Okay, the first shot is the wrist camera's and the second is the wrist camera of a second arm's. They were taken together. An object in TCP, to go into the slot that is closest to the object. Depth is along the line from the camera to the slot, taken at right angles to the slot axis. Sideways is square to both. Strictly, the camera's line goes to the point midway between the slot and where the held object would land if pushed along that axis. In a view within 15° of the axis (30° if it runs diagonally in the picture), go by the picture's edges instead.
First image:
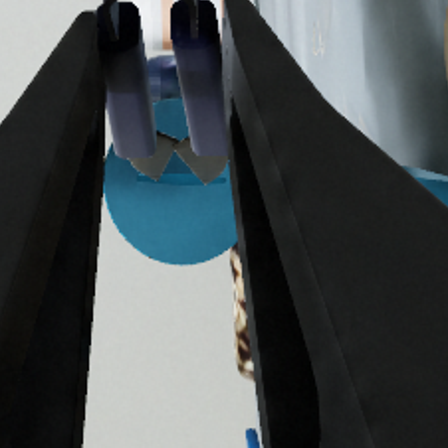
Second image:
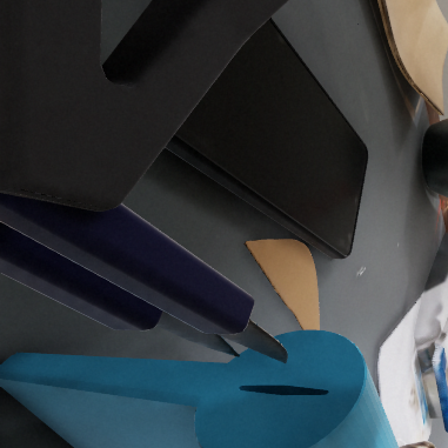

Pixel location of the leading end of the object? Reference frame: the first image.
(181, 182)
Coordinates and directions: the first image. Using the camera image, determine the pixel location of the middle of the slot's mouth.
(181, 179)
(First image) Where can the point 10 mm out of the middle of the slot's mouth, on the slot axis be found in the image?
(181, 183)
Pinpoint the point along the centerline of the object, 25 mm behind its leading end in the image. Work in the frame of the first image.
(176, 151)
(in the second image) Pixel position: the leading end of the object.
(263, 359)
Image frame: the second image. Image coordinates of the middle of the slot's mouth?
(283, 390)
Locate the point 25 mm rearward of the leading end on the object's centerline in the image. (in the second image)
(207, 325)
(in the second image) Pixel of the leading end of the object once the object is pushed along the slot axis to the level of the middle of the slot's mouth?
(283, 392)
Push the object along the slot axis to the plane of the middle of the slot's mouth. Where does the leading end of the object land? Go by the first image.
(180, 176)
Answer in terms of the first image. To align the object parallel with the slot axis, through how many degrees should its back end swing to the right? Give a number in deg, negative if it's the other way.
+3.2
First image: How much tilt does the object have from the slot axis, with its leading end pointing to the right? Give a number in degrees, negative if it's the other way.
+3.2
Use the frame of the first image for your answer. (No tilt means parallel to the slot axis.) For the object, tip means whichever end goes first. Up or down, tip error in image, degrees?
Down 20.1°
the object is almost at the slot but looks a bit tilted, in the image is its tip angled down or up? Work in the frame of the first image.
its tip is angled down.
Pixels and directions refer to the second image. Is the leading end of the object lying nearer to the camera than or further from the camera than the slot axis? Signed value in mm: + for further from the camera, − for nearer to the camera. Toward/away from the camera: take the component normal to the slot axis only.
-1
